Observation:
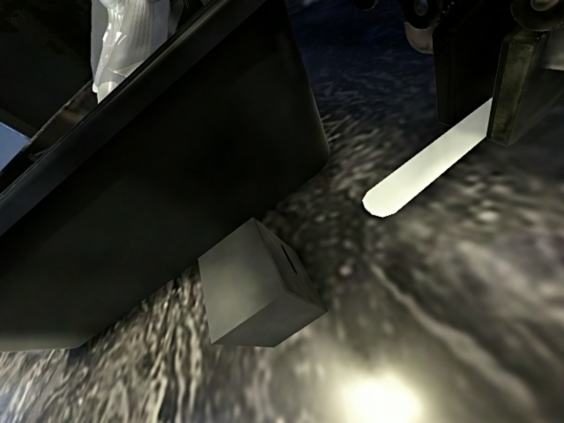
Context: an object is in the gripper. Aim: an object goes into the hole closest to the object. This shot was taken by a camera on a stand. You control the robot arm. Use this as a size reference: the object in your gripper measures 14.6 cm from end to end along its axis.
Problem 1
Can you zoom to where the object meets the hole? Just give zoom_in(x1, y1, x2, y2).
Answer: zoom_in(210, 60, 540, 390)
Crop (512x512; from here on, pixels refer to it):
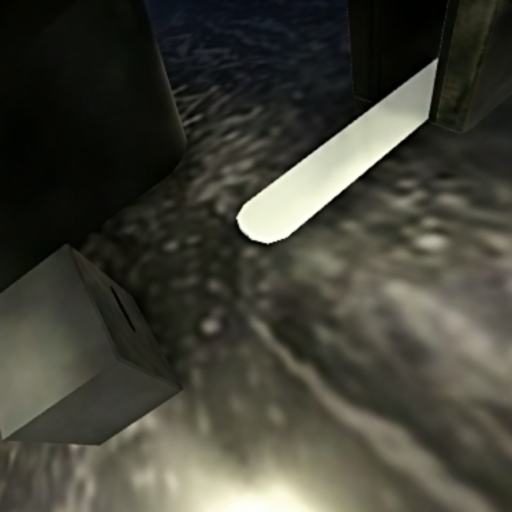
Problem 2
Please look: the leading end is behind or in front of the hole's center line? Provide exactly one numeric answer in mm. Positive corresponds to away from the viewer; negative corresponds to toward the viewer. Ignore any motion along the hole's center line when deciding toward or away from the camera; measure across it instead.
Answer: 1.0
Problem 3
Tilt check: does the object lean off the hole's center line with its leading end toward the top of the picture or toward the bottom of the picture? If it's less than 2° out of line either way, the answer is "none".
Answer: Down
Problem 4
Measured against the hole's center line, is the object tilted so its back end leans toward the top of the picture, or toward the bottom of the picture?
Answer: Up
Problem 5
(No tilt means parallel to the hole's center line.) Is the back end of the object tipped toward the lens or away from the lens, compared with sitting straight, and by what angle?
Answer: Away from the lens, 3.8°
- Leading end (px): [246, 234]
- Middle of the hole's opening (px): [121, 307]
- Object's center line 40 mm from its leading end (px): [386, 118]
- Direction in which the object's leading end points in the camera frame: [-0.76, 0.65, 0.03]
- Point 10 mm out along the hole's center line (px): [156, 282]
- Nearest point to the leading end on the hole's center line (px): [238, 223]
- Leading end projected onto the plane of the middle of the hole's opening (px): [129, 317]
